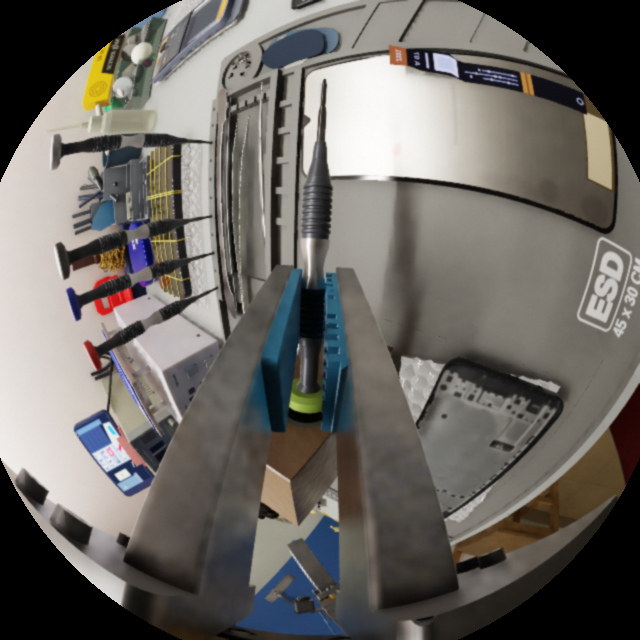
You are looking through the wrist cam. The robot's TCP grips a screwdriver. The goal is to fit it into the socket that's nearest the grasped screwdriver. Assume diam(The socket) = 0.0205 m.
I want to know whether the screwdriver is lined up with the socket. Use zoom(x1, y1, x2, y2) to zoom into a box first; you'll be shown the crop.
zoom(180, 150, 490, 460)
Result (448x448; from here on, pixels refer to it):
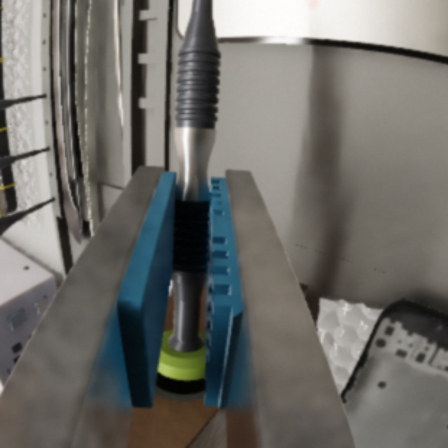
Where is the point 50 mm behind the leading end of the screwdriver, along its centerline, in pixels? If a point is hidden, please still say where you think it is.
[193, 168]
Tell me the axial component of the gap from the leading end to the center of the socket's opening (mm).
2 mm
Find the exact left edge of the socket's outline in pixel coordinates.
[146, 364]
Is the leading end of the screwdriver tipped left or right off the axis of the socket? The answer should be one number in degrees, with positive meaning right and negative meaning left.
-2
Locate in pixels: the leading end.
[185, 359]
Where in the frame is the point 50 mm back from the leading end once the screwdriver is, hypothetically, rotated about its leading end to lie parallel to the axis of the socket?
[187, 175]
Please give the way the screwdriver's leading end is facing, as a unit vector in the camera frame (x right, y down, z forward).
[-0.05, 0.96, 0.28]
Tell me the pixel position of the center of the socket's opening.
[184, 365]
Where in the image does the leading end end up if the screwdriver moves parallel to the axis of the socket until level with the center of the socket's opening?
[185, 364]
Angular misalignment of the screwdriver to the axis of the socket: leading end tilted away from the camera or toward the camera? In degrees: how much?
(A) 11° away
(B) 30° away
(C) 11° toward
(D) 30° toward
C
